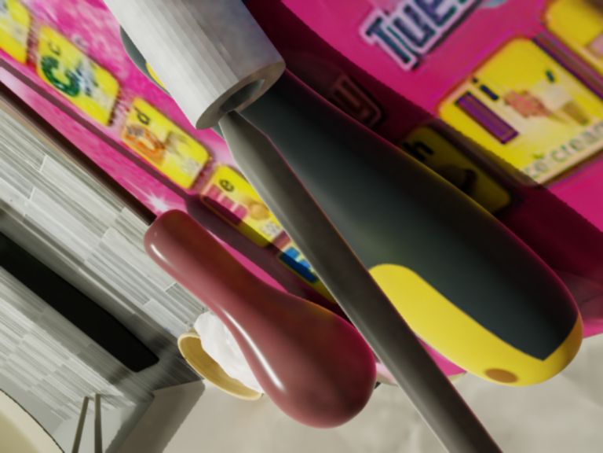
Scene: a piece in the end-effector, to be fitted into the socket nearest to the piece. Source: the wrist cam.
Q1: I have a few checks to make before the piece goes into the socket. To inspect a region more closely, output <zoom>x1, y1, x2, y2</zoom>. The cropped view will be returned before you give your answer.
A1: <zoom>160, 40, 360, 240</zoom>
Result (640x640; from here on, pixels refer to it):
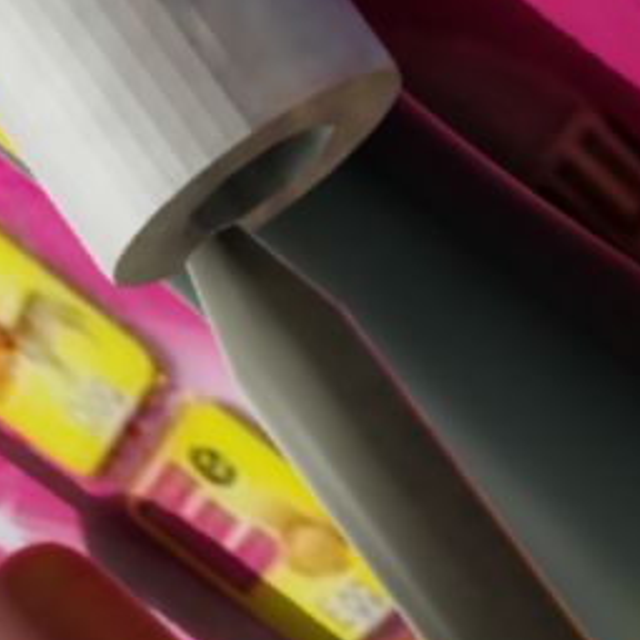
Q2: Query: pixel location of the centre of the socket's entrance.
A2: (258, 181)
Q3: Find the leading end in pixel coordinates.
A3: (213, 244)
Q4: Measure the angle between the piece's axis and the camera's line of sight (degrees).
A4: 75°
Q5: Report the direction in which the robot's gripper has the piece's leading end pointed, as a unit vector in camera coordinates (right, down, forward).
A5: [-0.59, -0.80, 0.07]
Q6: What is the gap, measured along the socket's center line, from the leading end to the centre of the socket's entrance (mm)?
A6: 1.0 mm
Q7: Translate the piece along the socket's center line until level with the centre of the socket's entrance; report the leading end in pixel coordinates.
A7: (200, 226)
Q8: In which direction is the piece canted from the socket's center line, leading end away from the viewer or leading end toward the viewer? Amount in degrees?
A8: Away, 3°
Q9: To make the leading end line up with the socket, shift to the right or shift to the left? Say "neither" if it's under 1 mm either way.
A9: Right
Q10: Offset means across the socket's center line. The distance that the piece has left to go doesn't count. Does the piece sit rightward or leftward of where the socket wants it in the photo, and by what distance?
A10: Leftward, 3.4 mm
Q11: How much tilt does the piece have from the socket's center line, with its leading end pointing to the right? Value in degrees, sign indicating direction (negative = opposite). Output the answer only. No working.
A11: -1
